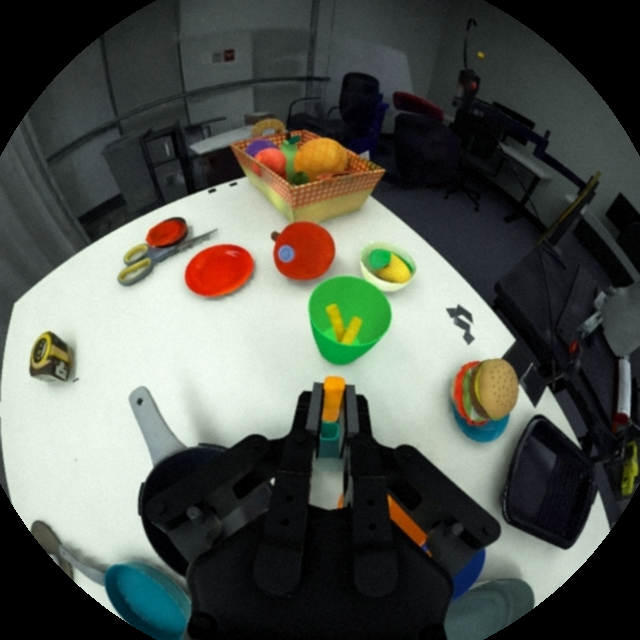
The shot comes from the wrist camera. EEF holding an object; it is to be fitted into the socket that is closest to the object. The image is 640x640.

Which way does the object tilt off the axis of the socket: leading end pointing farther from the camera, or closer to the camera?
Farther

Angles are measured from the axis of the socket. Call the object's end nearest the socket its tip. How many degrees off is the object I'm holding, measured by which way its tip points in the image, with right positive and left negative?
-3°

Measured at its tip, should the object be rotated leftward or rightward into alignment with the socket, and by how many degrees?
Rightward, 3°
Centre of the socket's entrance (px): [327, 430]
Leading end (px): [329, 416]
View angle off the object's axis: 19°
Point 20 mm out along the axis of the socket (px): [326, 419]
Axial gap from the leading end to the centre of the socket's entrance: 20 mm
